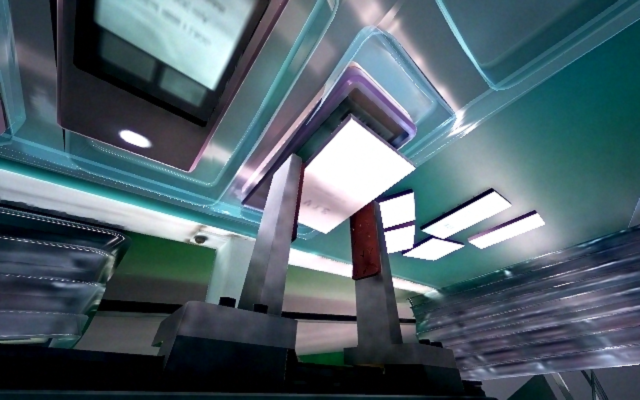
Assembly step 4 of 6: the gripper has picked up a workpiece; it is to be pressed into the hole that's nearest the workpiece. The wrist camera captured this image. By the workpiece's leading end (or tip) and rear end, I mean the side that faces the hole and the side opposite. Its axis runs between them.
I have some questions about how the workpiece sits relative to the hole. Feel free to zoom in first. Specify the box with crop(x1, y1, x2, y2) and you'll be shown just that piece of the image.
crop(210, 40, 460, 290)
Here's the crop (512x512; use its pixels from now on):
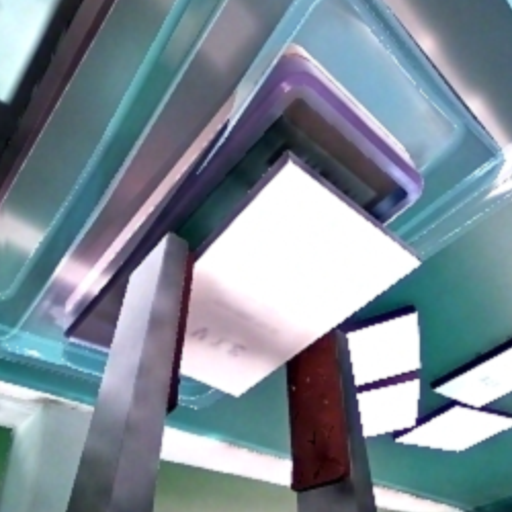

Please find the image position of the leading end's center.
x=255, y=295

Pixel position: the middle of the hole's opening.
x=260, y=242

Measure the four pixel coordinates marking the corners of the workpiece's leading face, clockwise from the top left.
x=287, y=148, x=416, y=250, x=236, y=385, x=119, y=333

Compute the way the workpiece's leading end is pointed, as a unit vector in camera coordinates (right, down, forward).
[-0.03, -0.74, 0.67]

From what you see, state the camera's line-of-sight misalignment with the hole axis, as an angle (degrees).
44

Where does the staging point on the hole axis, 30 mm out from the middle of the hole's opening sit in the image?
x=281, y=329

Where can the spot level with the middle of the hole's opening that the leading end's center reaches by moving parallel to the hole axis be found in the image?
x=245, y=248

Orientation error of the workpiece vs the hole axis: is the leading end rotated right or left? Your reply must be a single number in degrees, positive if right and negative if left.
+4

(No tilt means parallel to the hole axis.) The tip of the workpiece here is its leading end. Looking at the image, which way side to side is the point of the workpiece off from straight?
Right

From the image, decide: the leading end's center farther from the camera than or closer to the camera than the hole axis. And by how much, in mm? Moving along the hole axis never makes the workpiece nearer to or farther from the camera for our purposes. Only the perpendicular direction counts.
1.0 mm farther

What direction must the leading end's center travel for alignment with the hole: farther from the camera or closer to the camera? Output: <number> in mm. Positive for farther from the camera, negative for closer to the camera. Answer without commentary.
-1.0

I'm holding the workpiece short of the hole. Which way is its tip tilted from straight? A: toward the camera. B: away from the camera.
B

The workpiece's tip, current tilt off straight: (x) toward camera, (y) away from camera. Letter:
y

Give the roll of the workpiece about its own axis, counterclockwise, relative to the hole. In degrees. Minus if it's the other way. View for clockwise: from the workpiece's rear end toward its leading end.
+2
